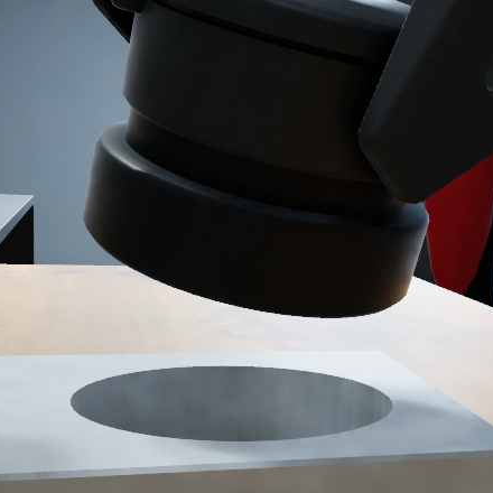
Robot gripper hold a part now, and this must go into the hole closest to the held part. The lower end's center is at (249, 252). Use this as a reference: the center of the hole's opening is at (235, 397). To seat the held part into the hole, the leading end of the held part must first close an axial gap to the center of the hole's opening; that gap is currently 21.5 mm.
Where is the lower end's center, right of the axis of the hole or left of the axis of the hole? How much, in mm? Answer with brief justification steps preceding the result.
Lower end at (249, 252), hole at (235, 397)
Gap along the axis ≈ 21.5 mm
Pushed straight in, it lands at (246, 406)
Its miss has a component of 11.5 px right
Scale that way ≈ 7.15 px/mm
Offset = 11.5 / 7.15 = 1.6 mm
Answer: 1.6 mm right
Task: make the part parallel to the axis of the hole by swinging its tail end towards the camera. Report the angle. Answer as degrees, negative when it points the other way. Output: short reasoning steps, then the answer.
If it were straight, the part would be seen about 85° from end-on
It's seen about 72° from end-on
Its tail end leans 85 - 72 = 13° towards the camera, so its lower end points away from the camera
Answer: -13
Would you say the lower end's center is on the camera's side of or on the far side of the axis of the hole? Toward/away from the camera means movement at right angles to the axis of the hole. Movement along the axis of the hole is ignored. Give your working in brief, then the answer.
Lower end at (249, 252), hole at (235, 397)
Gap along the axis ≈ 21.5 mm
Pushed straight in, it lands at (246, 406)
Its miss has a component of 8.6 px towards the camera
Scale that way ≈ 1.67 px/mm
Offset = 8.6 / 1.67 = 5.1 mm
Answer: camera's side
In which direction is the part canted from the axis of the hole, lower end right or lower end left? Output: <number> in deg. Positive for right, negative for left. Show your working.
Lower end at (249, 252)
30 mm back along its center line: (299, 31)
If it were straight, that would be at (254, 24)
The difference has a component of 43.1 px right
At about 7.84 px/mm, that's 43.1 / 7.84 = 5.5 mm
Its tail end leans asin(5.5 / 30) = 11° that way, so its lower end points left
Answer: -11
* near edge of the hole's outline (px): (233, 441)
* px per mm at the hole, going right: 7.0
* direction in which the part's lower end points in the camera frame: [-0.26, 0.91, 0.34]
